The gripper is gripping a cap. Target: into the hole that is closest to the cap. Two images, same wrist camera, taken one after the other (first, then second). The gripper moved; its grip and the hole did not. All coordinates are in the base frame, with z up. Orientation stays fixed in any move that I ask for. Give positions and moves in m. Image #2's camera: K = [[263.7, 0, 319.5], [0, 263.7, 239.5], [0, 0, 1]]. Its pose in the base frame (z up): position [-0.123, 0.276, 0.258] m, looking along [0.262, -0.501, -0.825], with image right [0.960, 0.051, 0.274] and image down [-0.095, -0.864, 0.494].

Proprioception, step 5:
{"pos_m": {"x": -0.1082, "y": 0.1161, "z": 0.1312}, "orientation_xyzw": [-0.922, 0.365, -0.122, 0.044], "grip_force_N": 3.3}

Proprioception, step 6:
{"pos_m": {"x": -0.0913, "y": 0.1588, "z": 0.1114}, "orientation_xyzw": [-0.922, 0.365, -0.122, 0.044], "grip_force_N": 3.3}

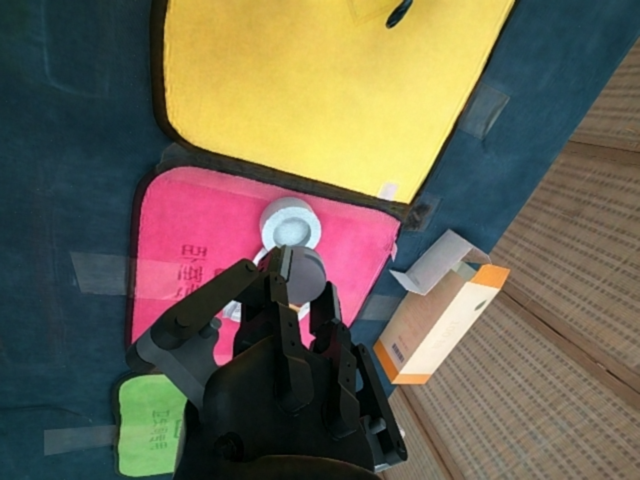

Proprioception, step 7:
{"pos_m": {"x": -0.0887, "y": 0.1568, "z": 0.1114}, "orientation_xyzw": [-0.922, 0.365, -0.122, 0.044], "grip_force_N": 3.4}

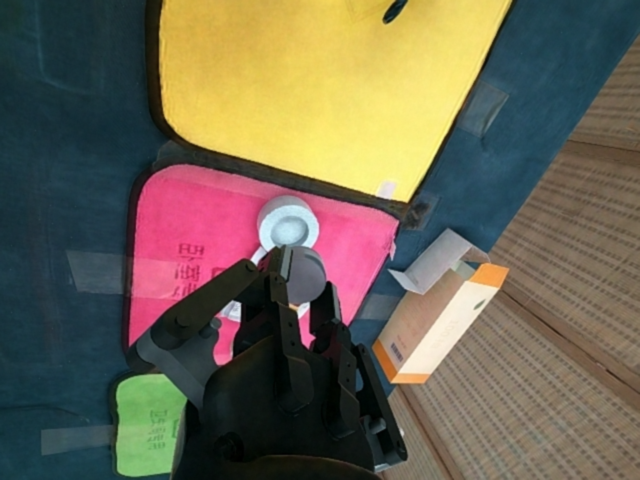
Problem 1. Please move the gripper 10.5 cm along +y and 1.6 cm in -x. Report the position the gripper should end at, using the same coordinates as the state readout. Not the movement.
{"x": -0.1047, "y": 0.2618, "z": 0.1114}

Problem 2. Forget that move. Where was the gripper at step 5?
{"x": -0.1082, "y": 0.1161, "z": 0.1312}
